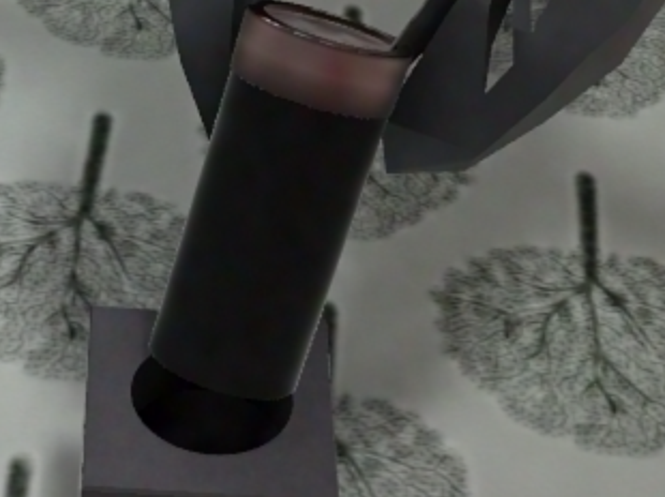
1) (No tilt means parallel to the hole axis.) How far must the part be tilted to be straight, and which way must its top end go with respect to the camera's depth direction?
23.7 degrees, top end toward the camera
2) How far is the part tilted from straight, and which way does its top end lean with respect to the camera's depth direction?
23.7 degrees, top end away from the camera
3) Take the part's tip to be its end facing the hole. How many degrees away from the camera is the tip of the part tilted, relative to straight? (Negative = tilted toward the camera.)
-23.7°
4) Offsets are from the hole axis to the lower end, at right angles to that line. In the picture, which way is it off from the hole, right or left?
right
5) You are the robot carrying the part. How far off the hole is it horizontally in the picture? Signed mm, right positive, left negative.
+0.8 mm
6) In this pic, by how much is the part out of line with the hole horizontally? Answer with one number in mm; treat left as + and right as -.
-0.8 mm
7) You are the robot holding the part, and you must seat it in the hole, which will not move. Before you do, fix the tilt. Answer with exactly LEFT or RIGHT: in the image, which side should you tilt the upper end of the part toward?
LEFT
